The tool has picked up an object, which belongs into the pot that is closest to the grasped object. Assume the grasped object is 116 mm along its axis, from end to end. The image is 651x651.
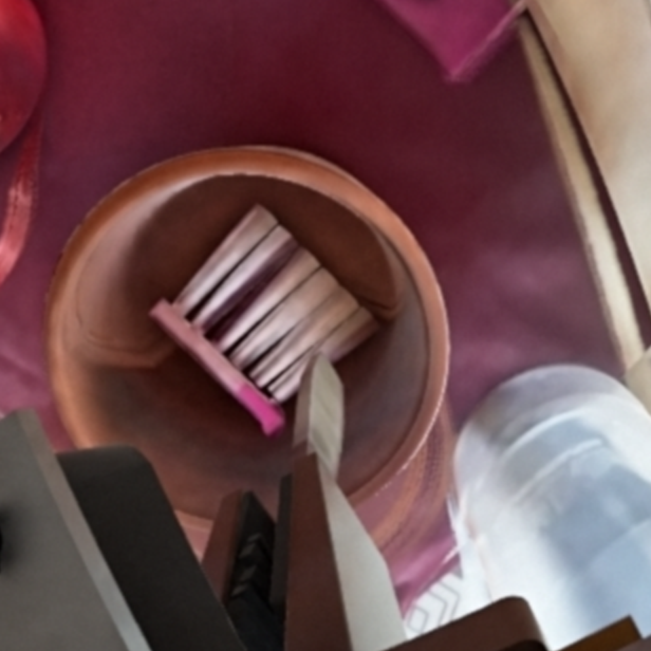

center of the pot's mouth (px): (239, 361)
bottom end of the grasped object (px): (327, 370)
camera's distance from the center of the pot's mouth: 22.0 cm
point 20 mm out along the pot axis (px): (231, 385)
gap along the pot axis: 6 mm
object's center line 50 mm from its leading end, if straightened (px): (327, 446)
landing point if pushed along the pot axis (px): (327, 364)

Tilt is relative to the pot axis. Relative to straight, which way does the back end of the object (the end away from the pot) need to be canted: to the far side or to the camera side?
Far side

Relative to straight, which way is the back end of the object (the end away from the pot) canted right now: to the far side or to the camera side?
Camera side

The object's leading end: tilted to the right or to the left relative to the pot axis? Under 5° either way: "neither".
neither

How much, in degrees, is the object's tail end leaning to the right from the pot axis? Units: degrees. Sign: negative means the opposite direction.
-3
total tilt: 4°
